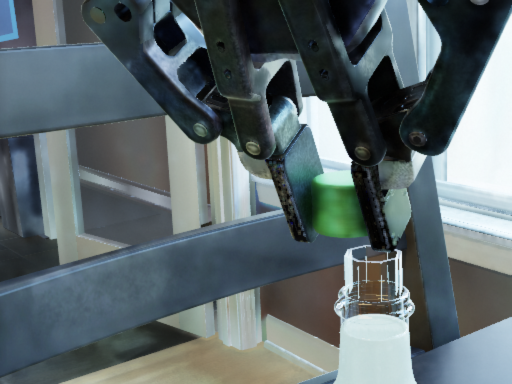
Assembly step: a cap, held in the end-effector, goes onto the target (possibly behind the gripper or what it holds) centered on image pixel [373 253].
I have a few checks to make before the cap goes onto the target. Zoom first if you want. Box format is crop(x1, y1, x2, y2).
crop(270, 140, 470, 340)
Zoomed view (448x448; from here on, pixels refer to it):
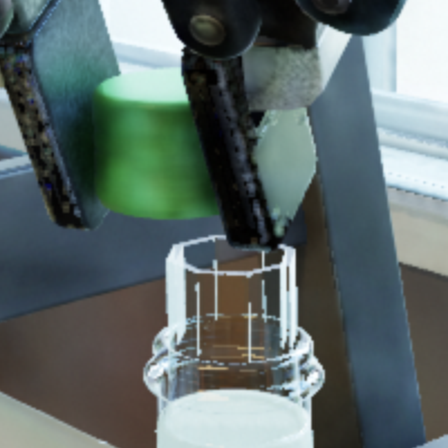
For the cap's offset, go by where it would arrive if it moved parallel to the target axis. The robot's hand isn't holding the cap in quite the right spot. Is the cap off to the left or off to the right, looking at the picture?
It's off to the left.
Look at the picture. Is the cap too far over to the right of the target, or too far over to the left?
left
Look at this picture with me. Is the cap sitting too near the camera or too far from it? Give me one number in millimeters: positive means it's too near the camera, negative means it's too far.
+2 mm
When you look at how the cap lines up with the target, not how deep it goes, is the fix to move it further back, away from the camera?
Yes
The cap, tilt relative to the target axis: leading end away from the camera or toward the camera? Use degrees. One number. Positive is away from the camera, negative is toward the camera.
0
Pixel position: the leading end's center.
[178, 195]
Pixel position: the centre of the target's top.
[230, 254]
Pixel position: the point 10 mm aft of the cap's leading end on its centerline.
[175, 132]
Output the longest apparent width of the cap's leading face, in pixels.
166
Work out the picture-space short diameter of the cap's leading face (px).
47
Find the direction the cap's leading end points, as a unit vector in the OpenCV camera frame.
[0.06, 0.97, 0.23]
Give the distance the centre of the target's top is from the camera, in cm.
28.1 cm
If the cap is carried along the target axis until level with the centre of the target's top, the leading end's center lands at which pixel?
[179, 258]
